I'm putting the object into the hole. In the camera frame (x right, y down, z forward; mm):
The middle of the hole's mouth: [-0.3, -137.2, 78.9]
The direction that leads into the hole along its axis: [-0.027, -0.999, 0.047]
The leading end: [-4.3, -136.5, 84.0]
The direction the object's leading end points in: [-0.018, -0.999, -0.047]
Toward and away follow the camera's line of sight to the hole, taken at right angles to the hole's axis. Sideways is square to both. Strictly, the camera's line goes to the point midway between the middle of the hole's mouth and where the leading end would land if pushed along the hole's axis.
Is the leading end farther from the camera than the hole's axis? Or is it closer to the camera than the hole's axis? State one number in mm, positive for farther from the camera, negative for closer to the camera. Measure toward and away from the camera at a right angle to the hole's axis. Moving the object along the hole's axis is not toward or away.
5

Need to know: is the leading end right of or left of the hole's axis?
Left

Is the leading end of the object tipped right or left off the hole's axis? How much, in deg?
1° right

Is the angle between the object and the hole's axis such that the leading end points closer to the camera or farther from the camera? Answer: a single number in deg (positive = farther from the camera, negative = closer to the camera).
-5
